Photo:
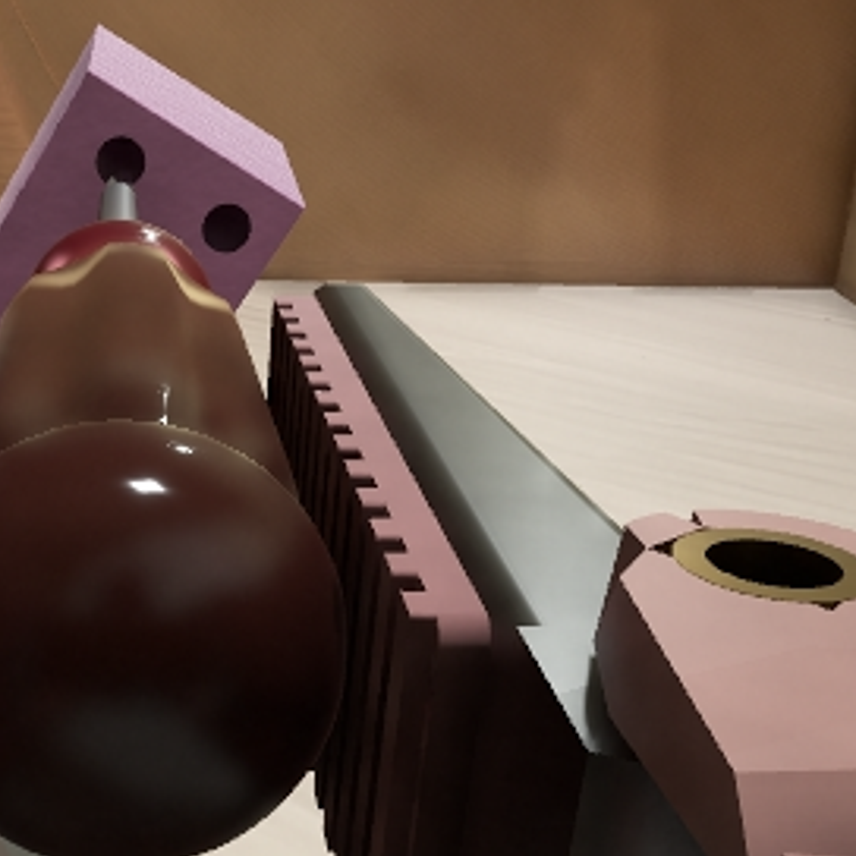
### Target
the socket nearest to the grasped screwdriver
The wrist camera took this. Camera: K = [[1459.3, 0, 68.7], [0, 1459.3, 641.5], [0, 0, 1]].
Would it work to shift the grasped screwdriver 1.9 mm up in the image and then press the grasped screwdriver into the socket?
No. Tilt the grasped screwdriver's rear end 6.4 degrees down in the image, pivoting on its leading end. Then make that move, and slide it straight in.

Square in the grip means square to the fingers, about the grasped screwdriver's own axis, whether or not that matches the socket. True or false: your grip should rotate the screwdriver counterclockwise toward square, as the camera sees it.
True
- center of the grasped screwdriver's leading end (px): (117, 193)
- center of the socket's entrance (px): (120, 162)
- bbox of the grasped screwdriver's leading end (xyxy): [99, 174, 136, 212]
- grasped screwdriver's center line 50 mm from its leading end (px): (118, 239)
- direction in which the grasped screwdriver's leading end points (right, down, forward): [0.03, -0.41, 0.91]
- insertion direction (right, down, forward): [0.05, -0.51, 0.86]
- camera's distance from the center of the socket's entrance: 27.1 cm
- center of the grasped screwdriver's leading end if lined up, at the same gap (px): (119, 182)
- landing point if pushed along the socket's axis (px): (119, 173)
